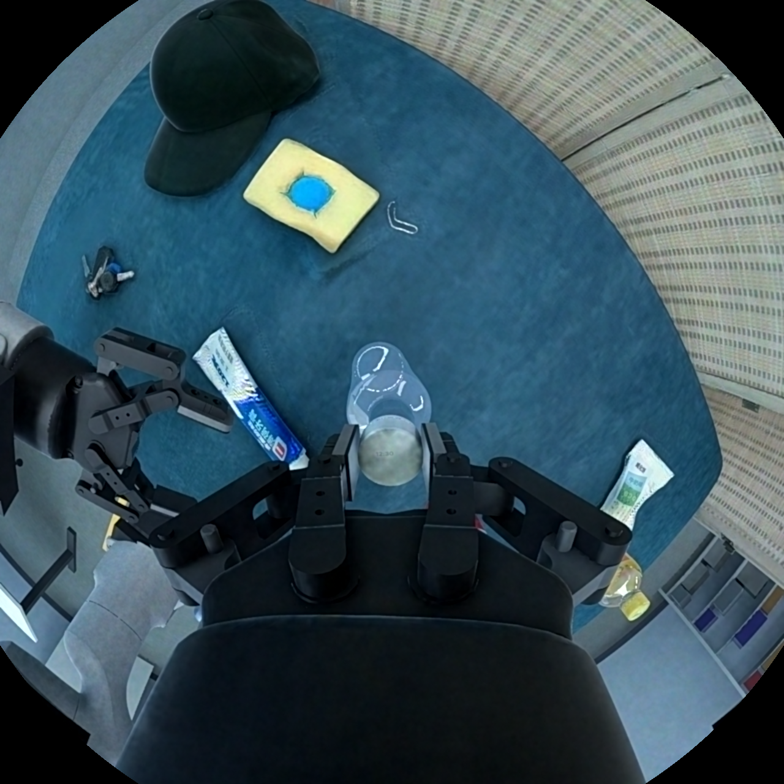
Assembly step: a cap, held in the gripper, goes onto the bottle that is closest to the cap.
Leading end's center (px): (390, 443)
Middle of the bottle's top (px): (392, 427)
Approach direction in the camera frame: [-0.07, -0.27, 0.96]
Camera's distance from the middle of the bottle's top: 18.1 cm
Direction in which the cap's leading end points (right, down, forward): [0.01, -0.29, 0.96]
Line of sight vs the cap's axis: 26.0°
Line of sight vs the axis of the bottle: 22.7°
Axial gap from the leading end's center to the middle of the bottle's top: 15.8 mm
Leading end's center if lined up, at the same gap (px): (395, 439)

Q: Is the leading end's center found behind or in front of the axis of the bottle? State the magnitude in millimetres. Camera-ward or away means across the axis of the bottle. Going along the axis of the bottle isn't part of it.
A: Behind, 1.8 mm

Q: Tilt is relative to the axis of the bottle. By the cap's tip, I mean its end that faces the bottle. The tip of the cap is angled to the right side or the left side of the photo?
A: It is angled to the right side.
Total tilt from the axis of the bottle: 5.0°
